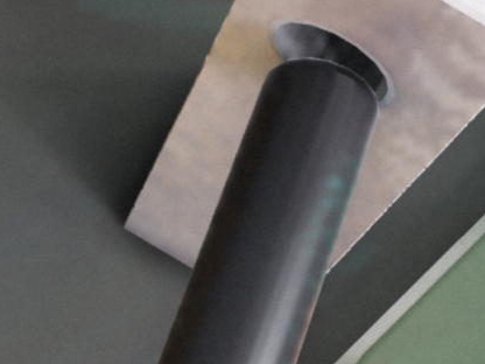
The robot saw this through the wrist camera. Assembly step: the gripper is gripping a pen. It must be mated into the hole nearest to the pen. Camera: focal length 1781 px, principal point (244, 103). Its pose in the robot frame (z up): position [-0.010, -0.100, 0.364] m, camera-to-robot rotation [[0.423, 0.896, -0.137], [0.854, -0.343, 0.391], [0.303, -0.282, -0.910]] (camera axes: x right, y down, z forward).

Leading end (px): (326, 83)
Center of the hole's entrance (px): (330, 63)
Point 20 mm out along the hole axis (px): (227, 242)
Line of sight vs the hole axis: 63.9 degrees
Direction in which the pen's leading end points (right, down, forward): [0.31, -0.81, 0.50]

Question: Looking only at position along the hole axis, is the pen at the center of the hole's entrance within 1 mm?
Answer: Yes
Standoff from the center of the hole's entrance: 1 mm
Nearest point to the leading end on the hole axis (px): (326, 71)
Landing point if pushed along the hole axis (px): (331, 75)

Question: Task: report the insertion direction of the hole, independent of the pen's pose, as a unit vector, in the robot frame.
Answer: [-0.56, 0.83, 0.00]

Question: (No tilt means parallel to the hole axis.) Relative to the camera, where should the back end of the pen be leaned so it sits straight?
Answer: Away from the camera

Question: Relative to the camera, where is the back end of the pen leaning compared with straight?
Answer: Toward the camera

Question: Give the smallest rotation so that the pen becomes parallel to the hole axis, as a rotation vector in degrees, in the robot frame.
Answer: [6, 4, -8]

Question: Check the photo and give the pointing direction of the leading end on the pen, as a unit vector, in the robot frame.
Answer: [-0.67, 0.74, -0.13]

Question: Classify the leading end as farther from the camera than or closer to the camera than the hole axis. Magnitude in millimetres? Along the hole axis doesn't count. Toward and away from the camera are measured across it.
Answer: Farther, 2 mm

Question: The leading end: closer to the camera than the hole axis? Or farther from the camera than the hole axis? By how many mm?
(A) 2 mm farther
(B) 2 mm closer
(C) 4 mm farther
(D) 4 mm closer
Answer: A
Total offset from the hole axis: 2 mm
